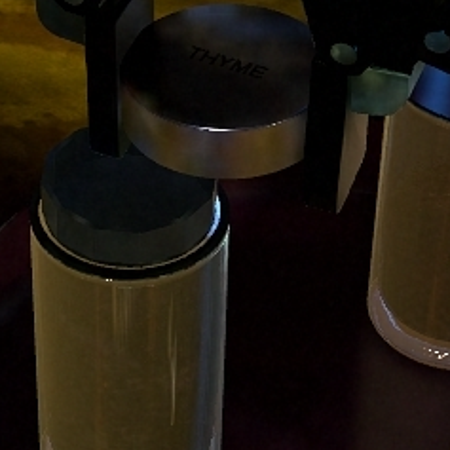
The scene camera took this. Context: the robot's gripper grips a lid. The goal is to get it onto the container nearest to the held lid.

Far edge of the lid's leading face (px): (225, 49)
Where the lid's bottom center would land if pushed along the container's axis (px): (224, 170)
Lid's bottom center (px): (226, 112)
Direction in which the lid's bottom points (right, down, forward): [0.08, 0.77, 0.63]
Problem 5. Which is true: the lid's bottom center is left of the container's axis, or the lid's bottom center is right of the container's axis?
Right
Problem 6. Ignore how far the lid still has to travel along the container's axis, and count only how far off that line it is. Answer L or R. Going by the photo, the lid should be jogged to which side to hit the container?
L
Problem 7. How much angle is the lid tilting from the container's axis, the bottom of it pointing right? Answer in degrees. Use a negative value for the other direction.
1
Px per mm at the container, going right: 4.7
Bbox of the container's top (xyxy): [42, 119, 216, 232]
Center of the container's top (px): (128, 174)
